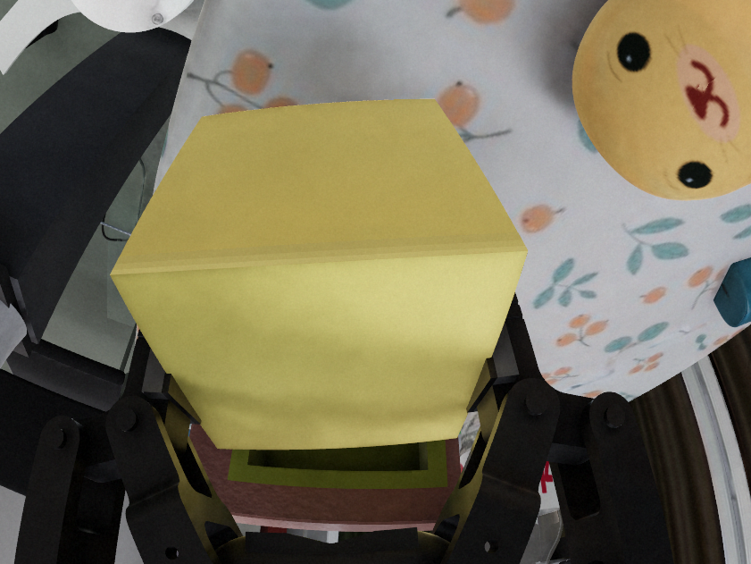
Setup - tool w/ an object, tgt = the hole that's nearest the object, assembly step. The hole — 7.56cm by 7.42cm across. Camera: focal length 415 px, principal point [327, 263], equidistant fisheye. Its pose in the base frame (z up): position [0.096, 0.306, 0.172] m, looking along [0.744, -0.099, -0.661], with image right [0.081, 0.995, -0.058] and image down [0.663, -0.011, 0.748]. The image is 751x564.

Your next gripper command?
Swing the object's tail end 6° towards the camera, pivoting on its leading end. Twist it 4° clockwise, as seen from its tail end. Move the object 9 mm away from the camera. Then push it straight in.
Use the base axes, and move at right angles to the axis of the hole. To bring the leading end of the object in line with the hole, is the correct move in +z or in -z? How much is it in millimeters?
-z, 9 mm
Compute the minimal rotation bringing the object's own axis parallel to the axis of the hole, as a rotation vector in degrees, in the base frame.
[0, 7, 0]
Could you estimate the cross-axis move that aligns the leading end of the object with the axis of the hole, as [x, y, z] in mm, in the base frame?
[0.0, -1.1, -9.2]
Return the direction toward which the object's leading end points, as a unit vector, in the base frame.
[0.99, 0.00, 0.11]
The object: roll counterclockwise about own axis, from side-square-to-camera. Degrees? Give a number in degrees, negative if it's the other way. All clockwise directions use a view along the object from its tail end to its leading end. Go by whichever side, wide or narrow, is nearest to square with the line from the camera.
-4
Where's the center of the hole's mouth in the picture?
[340, 390]
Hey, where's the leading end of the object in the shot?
[333, 353]
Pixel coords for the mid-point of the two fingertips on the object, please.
[326, 277]
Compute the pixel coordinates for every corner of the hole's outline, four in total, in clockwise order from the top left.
[268, 322], [418, 322], [428, 470], [247, 465]
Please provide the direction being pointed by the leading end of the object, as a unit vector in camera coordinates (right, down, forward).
[0.07, 0.74, 0.66]
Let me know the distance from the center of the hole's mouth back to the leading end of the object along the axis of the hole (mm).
52 mm
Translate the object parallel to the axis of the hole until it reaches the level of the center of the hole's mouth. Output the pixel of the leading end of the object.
[341, 409]
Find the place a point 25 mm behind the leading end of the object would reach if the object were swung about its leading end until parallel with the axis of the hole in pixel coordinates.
[327, 310]
